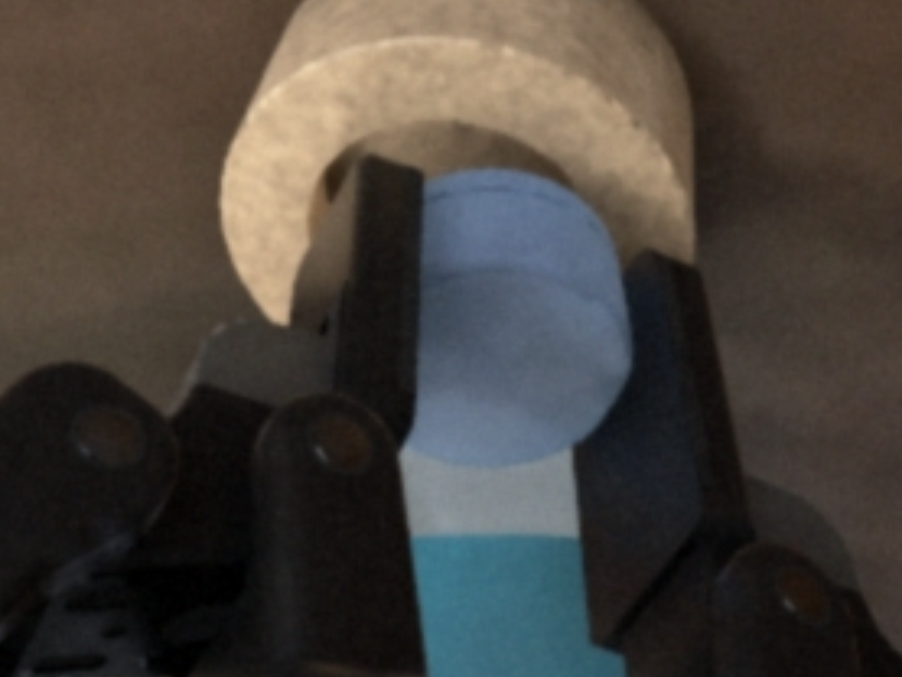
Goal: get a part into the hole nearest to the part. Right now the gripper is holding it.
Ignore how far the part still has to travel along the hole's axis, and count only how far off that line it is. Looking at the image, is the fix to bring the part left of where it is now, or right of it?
The fix is to bring it left.
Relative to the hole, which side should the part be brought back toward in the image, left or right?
Left
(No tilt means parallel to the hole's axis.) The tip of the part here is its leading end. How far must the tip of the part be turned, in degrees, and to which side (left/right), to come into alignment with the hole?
9 degrees, right
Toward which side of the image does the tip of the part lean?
Left
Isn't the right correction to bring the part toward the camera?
No
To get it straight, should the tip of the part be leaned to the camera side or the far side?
Lean it 4° to the camera side.
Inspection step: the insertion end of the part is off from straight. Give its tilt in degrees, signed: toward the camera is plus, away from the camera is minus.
-4°
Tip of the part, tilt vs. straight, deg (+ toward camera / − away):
-4°
